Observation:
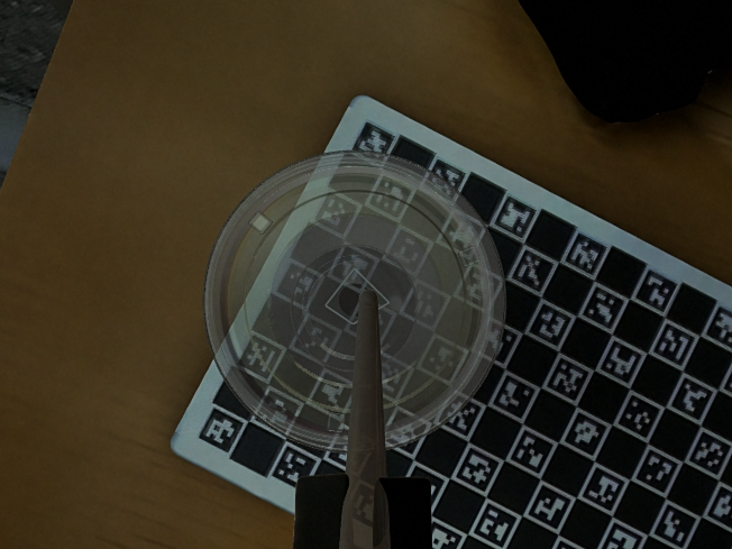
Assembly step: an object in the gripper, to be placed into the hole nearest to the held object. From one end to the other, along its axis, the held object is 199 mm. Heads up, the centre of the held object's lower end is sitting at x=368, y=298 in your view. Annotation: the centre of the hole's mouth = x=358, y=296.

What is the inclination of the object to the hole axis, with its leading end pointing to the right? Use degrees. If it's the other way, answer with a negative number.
0

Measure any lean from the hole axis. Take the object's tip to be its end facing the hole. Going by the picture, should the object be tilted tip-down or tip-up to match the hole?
tip-down

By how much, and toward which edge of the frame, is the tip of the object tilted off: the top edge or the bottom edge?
12° toward the top edge

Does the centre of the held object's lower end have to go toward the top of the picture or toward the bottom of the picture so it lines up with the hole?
up

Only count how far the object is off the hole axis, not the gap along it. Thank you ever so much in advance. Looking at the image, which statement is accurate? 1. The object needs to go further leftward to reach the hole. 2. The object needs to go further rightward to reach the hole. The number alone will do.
1

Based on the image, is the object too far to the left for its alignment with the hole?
No

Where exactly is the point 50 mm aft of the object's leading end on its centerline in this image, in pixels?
x=368, y=334

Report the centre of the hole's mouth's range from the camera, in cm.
24.5 cm

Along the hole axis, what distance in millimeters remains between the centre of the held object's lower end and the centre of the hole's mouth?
Can't tell exactly from nearly end-on: roughly 0 to 19 mm. A look from the side would help.

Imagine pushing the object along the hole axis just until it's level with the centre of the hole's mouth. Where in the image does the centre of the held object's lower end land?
x=368, y=298
